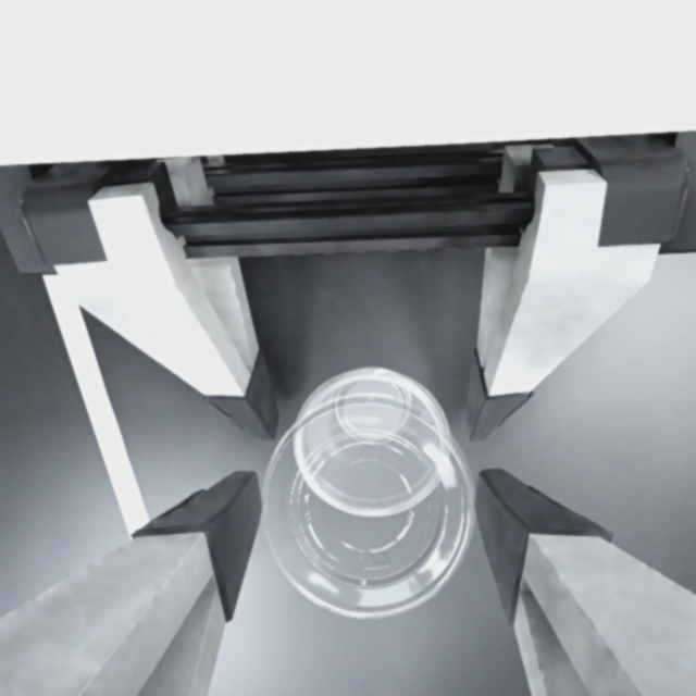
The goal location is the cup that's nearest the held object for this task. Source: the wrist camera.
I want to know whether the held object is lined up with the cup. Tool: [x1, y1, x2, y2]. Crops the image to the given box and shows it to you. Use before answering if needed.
[180, 326, 550, 696]
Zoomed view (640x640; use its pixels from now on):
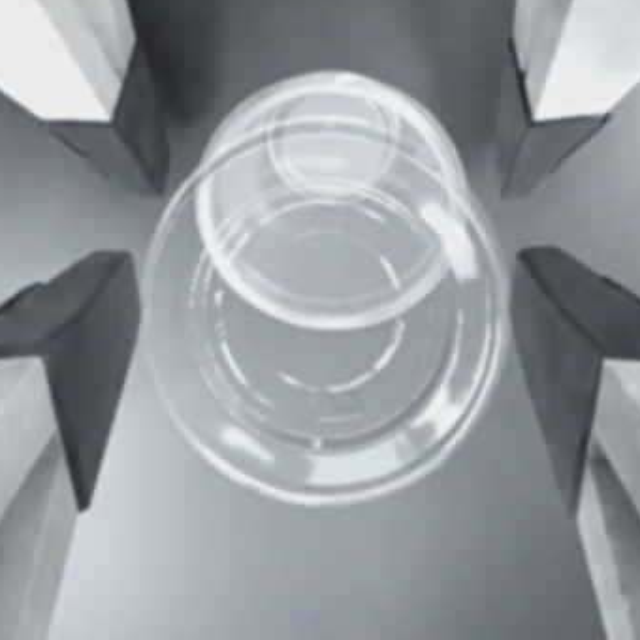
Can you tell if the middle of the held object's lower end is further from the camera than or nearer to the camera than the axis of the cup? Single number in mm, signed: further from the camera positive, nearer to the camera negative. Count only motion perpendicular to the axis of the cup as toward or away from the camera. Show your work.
Leading end at (323, 304), cup at (330, 207)
Gap along the axis ≈ 33.2 mm
Pushed straight on, it lands at (329, 203)
Its miss has a component of 4.2 px nearer to the camera
Scale that way ≈ 5.84 px/mm
Offset = 4.2 / 5.84 = 0.7 mm
=> -0.7
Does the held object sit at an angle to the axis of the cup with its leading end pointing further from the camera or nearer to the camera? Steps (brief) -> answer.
If it were straight, the held object would be seen about 28° from end-on
It's seen about 6° from end-on
Its back end leans 28 - 6 = 22° nearer to the camera, so its leading end points further from the camera
=> further
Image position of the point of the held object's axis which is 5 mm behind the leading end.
(322, 308)
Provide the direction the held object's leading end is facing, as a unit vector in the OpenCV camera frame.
[0.06, 0.15, 0.99]
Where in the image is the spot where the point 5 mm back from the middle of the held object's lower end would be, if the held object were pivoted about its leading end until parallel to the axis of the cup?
(322, 323)
